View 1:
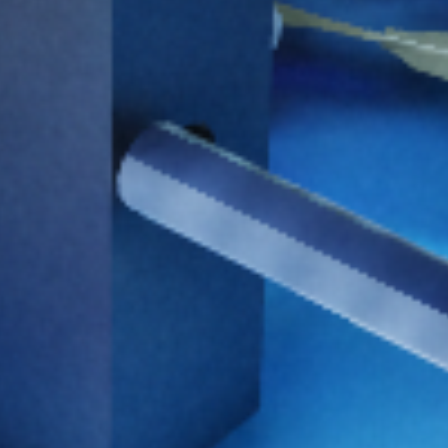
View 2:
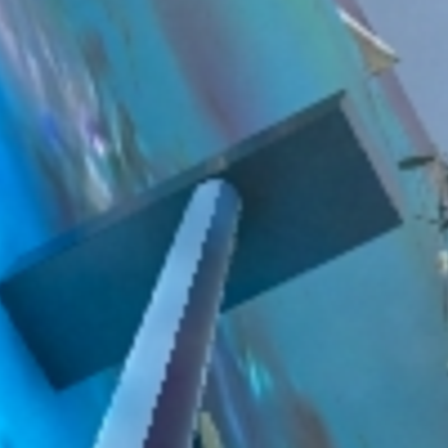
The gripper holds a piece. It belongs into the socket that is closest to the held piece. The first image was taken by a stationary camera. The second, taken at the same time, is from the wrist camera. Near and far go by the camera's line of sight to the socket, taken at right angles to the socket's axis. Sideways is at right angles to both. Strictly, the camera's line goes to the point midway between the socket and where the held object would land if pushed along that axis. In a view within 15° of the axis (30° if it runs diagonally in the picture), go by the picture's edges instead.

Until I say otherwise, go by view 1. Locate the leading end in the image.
(149, 164)
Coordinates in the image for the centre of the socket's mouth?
(178, 172)
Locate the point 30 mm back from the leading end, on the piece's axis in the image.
(355, 267)
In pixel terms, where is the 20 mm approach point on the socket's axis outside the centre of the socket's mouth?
(314, 251)
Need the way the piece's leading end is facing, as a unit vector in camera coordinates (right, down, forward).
[-0.76, -0.34, 0.55]
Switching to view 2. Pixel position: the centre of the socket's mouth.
(208, 236)
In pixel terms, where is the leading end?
(215, 203)
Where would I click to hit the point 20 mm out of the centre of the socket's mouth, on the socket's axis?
(193, 265)
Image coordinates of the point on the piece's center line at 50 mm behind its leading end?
(197, 265)
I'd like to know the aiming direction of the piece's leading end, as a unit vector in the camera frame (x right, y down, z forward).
[-0.05, -0.16, 0.99]
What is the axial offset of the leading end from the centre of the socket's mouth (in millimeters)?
1 mm
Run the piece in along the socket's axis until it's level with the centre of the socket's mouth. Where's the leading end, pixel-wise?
(216, 202)
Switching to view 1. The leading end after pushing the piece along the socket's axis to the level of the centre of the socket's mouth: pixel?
(145, 162)
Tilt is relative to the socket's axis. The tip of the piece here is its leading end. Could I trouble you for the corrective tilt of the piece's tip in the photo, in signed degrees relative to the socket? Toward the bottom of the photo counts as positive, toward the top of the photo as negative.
-3°
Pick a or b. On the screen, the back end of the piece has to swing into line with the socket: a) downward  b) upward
a
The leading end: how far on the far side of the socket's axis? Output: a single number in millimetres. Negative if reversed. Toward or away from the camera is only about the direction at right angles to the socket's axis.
-8
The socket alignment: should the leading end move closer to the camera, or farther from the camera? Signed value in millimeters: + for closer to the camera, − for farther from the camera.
-8
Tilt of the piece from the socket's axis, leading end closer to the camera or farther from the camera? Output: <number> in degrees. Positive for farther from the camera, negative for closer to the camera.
4
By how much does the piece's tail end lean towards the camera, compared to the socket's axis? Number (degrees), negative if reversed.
4
